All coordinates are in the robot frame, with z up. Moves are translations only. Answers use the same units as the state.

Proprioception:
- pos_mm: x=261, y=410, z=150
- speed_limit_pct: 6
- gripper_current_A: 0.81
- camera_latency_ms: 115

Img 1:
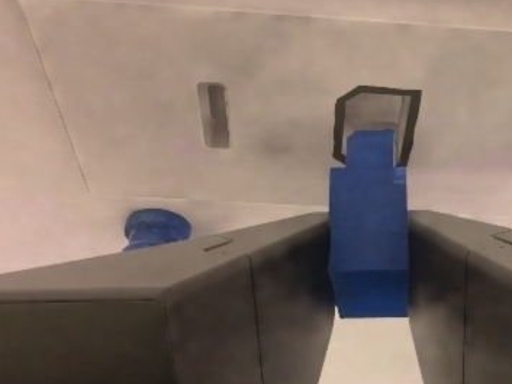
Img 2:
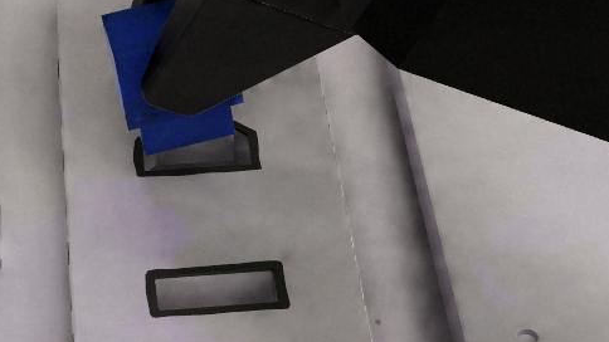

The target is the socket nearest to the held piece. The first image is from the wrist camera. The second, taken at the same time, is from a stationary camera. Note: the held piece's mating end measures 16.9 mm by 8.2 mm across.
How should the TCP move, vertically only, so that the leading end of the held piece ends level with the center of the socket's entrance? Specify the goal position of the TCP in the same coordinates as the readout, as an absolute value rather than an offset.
x=261, y=410, z=146
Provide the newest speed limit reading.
6%
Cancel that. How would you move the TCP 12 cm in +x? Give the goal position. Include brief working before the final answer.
Now at x=261, y=410, z=150
Move by x=120, y=0, z=0
x: 261 + 120 = 381
y: 410 + 0 = 410
z: 150 + 0 = 150
=> x=381, y=410, z=150
